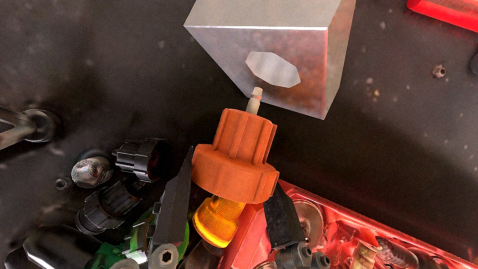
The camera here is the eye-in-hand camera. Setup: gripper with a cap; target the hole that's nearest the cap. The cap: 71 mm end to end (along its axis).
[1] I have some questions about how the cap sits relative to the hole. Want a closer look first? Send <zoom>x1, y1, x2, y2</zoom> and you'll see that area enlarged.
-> <zoom>140, 0, 380, 240</zoom>
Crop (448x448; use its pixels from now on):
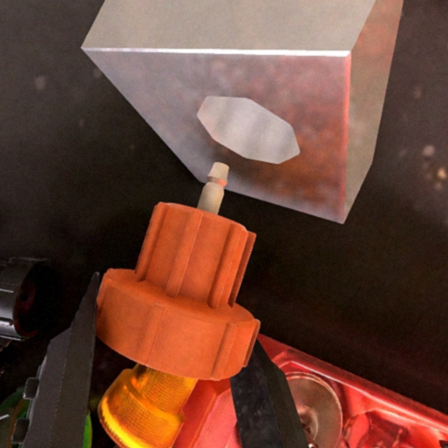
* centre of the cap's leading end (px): (221, 165)
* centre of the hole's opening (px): (246, 133)
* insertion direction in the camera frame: [0.44, -0.90, 0.04]
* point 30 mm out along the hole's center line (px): (212, 202)
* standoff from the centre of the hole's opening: 15.4 mm
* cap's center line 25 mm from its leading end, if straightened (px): (193, 223)
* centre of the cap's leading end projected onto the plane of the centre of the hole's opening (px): (238, 130)
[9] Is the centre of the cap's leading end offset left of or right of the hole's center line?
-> left
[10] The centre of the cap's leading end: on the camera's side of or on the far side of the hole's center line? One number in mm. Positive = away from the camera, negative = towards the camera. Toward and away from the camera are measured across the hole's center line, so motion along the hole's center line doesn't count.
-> 0.1
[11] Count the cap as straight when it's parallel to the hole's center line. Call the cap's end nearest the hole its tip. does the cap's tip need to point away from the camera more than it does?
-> yes
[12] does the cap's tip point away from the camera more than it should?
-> no
